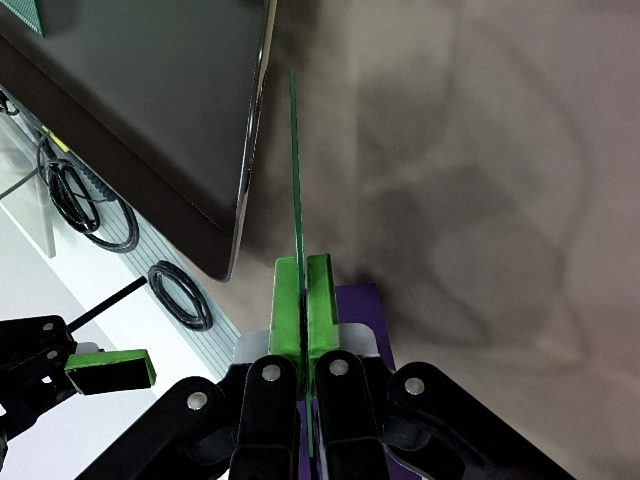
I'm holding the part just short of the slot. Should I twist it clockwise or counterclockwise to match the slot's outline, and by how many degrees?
Counterclockwise, 2 degrees.

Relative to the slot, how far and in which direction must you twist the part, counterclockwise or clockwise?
Twist it 2° counterclockwise.

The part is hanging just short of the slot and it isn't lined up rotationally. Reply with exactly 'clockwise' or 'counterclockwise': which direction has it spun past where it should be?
clockwise

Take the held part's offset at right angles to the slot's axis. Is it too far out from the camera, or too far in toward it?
Too far out from the camera, 4 mm.

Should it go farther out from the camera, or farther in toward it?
Farther in toward the camera, 4 mm.

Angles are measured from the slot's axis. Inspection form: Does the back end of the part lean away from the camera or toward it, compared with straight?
The back end leans 2° away from the camera.

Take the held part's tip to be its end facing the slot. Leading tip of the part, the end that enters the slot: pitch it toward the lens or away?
Away
